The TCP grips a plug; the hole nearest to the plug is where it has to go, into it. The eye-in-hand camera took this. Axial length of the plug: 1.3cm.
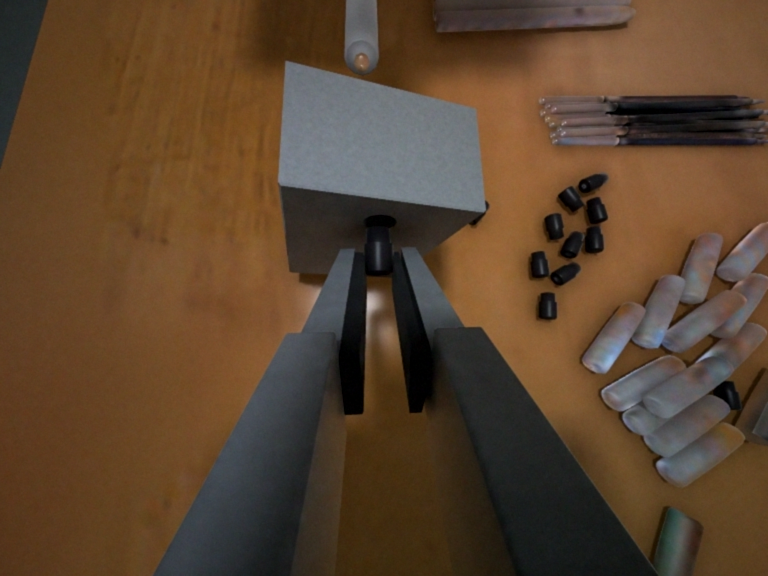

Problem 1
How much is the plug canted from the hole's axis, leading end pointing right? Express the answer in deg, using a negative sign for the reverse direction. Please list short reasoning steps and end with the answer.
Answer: Leading end at (378, 229)
10 mm back along its center line: (378, 265)
If it were straight, that would be at (378, 264)
The difference has a component of 0.2 px right
At about 3.69 px/mm, that's 0.2 / 3.69 = 0.1 mm
Its rear end leans asin(0.1 / 10) = 1° that way, so its leading end points left
Answer: -1

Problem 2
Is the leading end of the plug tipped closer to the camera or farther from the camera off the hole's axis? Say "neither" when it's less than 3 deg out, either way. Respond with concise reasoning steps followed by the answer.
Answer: If it were straight, the plug would be seen about 67° from end-on
It's seen about 73° from end-on
Its rear end leans 73 - 67 = 6° farther from the camera, so its leading end points closer to the camera
Answer: Closer

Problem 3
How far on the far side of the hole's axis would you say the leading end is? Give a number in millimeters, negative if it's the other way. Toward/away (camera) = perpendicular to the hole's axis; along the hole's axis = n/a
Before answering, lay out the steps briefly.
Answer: Leading end at (378, 229), hole at (379, 222)
Gap along the axis ≈ 1.9 mm
Pushed straight in, it lands at (377, 223)
Its miss has a component of 0.7 px farther from the camera
Scale that way ≈ 1.53 px/mm
Offset = 0.7 / 1.53 = 0.5 mm
Answer: 0.5
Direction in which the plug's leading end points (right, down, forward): [-0.02, -1.00, 0.09]
